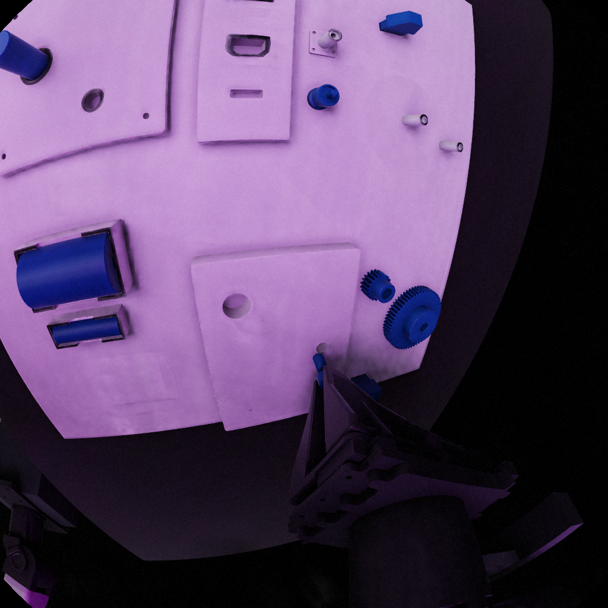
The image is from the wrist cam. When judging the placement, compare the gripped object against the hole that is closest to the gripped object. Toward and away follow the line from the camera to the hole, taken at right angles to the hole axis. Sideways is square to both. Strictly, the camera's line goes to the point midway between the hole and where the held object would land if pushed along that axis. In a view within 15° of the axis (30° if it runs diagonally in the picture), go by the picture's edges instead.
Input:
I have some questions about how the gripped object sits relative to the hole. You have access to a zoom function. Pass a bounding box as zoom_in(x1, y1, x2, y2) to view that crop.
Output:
zoom_in(240, 290, 340, 390)
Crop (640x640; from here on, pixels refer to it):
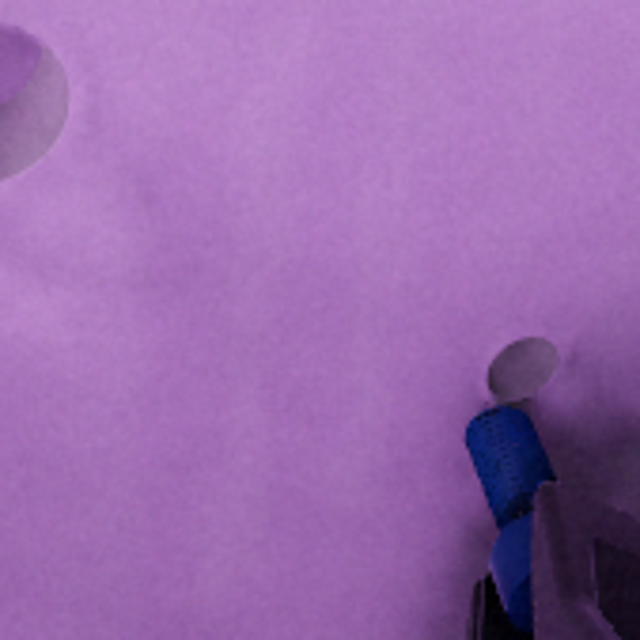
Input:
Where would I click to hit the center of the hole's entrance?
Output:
(523, 369)
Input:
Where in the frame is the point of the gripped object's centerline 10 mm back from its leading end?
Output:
(520, 486)
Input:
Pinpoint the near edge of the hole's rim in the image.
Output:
(509, 346)
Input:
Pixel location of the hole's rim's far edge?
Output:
(537, 392)
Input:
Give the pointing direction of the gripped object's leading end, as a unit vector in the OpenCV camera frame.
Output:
[-0.21, -0.47, 0.85]
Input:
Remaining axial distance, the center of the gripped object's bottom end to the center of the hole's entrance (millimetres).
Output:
3.4 mm
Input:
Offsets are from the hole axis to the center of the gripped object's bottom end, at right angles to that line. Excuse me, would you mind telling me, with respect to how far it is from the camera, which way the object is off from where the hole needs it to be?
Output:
Too far from the camera
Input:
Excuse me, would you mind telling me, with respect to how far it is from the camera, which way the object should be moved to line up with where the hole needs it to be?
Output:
Nearer the camera
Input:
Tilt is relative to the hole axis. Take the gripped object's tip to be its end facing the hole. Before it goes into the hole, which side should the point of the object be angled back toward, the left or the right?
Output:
It should be angled back toward the left.
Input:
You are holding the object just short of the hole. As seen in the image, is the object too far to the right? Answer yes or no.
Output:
No
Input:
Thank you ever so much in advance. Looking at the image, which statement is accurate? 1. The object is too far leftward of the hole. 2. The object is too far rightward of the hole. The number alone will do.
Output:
1
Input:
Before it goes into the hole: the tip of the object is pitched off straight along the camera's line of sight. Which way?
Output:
Away from the lens
